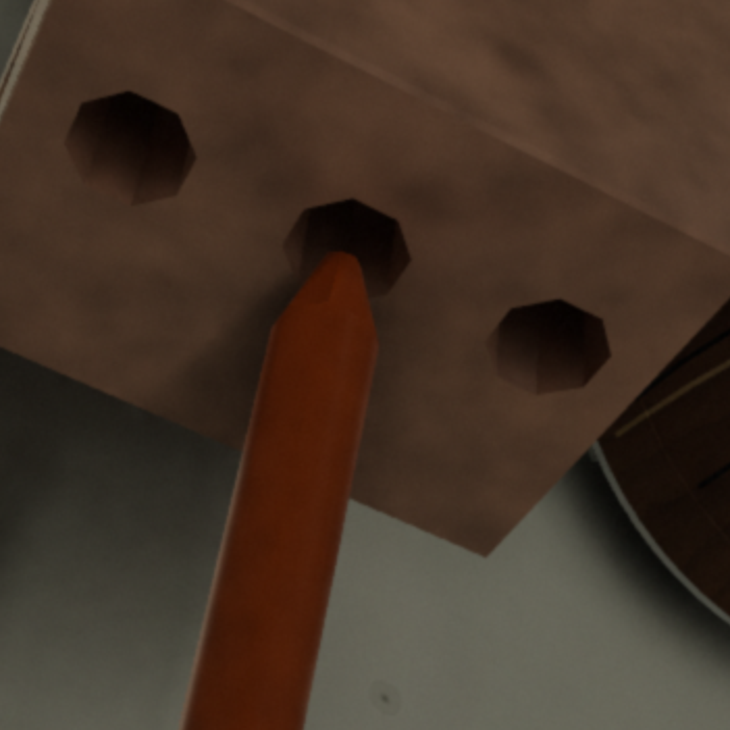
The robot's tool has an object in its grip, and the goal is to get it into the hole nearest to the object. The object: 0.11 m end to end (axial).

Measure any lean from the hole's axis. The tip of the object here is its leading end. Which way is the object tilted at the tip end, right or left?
Right

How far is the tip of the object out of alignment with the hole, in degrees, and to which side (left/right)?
3 degrees, right

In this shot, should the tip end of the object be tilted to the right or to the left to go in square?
It should be tilted to the left.

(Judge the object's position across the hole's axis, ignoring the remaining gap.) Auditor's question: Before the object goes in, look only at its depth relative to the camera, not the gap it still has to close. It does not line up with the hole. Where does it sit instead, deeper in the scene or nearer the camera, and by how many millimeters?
Deeper in the scene, 0.7 mm

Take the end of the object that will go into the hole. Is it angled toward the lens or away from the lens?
Toward the lens

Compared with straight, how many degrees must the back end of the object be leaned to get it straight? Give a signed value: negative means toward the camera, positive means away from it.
-12°
